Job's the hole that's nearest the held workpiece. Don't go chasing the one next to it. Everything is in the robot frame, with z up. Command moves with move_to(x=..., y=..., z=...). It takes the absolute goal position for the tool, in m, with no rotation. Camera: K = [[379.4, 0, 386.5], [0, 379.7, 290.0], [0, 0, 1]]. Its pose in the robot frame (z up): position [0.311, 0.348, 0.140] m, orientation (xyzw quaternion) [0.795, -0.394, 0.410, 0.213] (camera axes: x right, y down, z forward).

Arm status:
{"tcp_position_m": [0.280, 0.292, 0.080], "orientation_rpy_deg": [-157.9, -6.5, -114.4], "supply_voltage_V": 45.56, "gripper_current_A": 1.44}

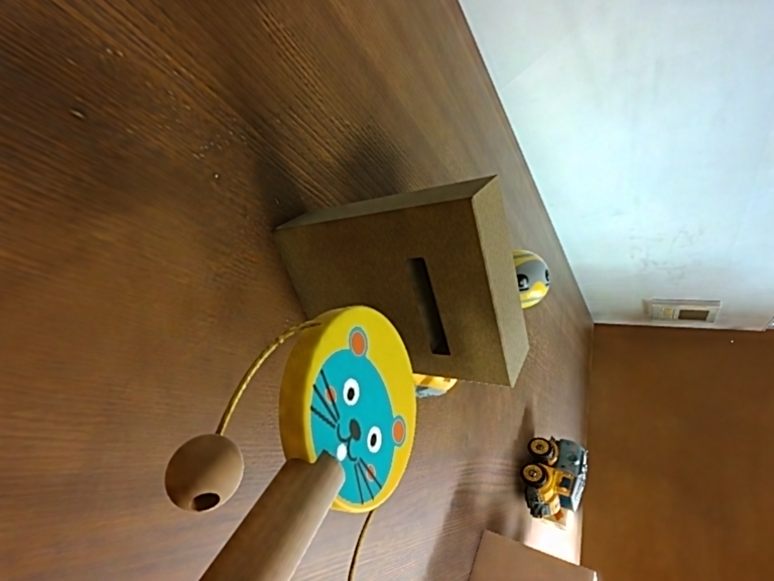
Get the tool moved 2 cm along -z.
move_to(x=0.280, y=0.292, z=0.060)

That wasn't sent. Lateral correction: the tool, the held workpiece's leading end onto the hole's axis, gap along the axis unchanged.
move_to(x=0.279, y=0.290, z=0.078)
